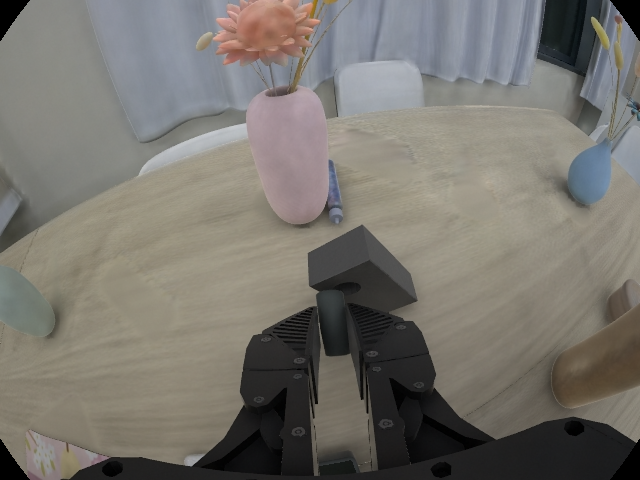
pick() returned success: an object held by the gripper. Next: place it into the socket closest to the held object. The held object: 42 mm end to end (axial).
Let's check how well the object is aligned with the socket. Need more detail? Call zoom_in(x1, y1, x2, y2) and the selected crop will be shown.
zoom_in(250, 230, 390, 370)
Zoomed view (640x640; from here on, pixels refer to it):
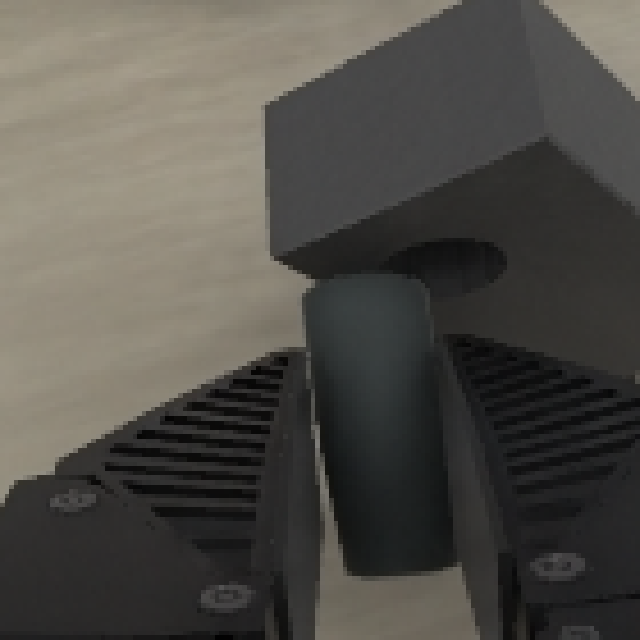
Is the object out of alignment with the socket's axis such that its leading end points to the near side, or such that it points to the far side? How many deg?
Near side, 11°
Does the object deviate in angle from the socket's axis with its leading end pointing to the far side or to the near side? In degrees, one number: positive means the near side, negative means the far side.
11
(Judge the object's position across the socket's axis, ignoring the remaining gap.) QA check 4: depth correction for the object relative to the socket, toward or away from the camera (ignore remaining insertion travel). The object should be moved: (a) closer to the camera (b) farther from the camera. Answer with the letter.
b
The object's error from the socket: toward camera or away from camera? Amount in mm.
Toward camera, 3.3 mm.
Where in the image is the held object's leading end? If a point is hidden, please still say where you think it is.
(362, 288)
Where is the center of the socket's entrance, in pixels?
(441, 270)
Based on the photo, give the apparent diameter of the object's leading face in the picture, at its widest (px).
127 px
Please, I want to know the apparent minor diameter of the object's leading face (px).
34 px
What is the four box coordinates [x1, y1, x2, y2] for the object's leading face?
[299, 270, 426, 305]
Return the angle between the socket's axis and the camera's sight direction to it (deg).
63°
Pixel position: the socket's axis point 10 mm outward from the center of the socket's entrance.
(449, 331)
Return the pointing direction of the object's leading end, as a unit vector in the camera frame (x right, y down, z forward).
[-0.07, -0.88, 0.46]
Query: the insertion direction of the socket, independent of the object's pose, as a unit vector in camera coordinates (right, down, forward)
[-0.06, -0.78, 0.62]
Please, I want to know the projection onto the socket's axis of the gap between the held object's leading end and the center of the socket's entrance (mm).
3.2 mm
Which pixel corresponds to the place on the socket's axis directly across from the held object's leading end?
(444, 289)
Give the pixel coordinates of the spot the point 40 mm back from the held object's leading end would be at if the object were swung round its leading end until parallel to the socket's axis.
(386, 557)
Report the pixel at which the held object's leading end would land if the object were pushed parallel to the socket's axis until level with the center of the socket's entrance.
(361, 269)
